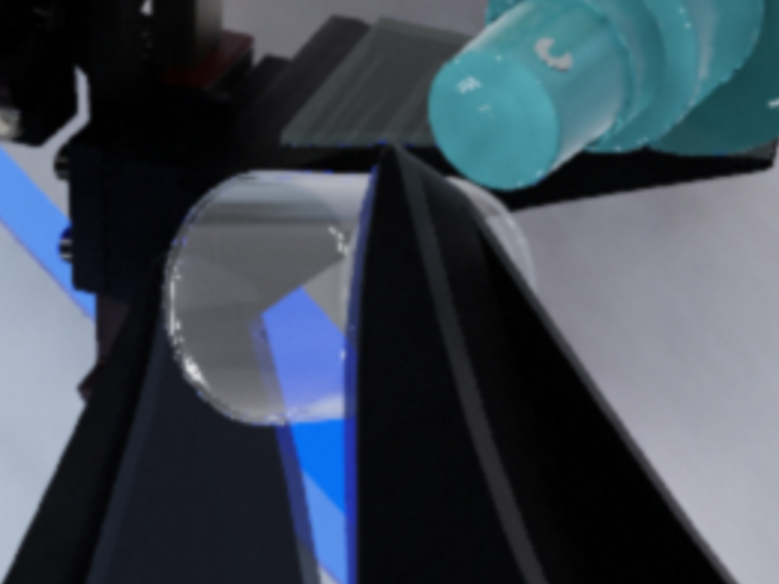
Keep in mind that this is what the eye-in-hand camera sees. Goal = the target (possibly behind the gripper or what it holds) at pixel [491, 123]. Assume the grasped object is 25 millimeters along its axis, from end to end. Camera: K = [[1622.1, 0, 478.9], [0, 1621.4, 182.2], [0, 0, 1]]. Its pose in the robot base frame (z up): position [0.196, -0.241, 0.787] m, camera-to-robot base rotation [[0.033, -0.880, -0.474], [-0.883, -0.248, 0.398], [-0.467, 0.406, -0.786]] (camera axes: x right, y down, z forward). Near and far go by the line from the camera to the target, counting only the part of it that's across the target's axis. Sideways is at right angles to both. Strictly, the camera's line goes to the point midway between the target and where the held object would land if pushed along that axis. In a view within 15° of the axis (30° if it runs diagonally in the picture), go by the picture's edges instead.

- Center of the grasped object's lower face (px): (436, 292)
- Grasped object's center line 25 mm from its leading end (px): (256, 297)
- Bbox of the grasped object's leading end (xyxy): [342, 177, 537, 409]
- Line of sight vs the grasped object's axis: 33°
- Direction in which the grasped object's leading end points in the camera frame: [0.52, 0.04, 0.85]
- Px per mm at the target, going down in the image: 10.4
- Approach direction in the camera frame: [0.47, -0.41, 0.79]
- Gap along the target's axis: 18.6 mm
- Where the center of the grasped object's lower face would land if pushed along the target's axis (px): (529, 205)
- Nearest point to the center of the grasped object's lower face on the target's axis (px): (392, 203)
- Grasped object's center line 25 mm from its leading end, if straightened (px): (277, 442)
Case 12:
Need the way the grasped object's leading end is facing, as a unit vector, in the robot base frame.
[-0.42, -0.13, -0.90]
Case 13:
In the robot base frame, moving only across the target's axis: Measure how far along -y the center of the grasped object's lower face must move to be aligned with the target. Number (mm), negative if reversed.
-4.6
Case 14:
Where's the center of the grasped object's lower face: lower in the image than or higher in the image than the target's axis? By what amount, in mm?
Lower, 8.4 mm
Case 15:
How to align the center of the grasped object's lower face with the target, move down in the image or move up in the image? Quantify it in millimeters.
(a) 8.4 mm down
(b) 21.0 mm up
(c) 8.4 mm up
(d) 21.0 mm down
c
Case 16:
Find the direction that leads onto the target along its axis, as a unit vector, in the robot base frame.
[0.00, 0.00, -1.00]
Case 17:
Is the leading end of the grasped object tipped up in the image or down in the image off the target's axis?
Down
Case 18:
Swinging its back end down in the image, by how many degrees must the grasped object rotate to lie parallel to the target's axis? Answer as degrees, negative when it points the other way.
22
